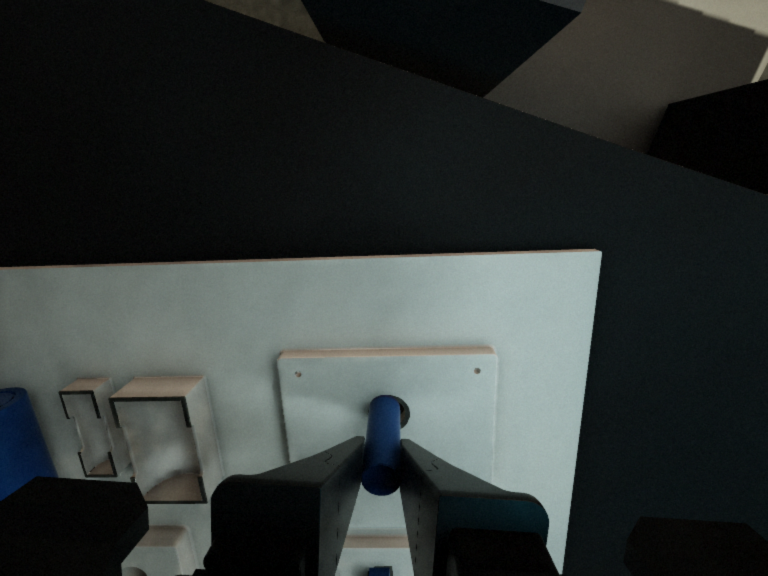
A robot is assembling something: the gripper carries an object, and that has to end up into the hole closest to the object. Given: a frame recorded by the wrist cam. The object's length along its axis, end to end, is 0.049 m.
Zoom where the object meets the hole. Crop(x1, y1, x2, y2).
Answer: crop(320, 340, 460, 480)
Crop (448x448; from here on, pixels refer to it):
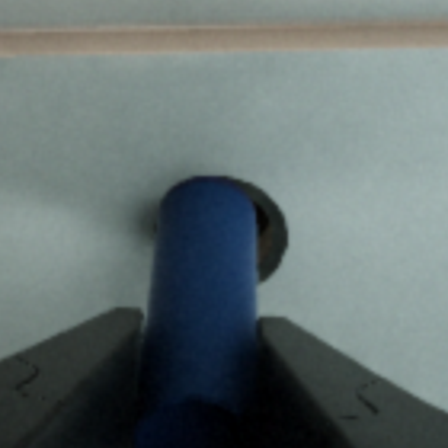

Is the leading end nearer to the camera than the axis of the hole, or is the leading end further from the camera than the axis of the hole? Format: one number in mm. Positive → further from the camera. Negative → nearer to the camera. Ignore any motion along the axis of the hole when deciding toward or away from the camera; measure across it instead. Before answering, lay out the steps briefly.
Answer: Leading end at (206, 217), hole at (220, 235)
Gap along the axis ≈ 0.2 mm
Pushed straight in, it lands at (206, 216)
Its miss has a component of 18.8 px nearer to the camera
Scale that way ≈ 5.33 px/mm
Offset = 18.8 / 5.33 = 3.5 mm
So: -3.5

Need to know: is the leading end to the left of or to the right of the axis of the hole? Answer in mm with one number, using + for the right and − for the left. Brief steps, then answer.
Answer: Leading end at (206, 217), hole at (220, 235)
Gap along the axis ≈ 0.2 mm
Pushed straight in, it lands at (206, 216)
Its miss has a component of 14.5 px to the left
Scale that way ≈ 6.15 px/mm
Offset = 14.5 / 6.15 = 2.4 mm
So: -2.4

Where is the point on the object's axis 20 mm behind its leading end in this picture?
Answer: (202, 297)

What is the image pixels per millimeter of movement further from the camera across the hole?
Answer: 5.3

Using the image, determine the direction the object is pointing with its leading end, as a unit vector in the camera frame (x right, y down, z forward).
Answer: [0.03, -0.29, 0.96]

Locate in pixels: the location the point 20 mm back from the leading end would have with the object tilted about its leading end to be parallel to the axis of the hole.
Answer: (202, 296)
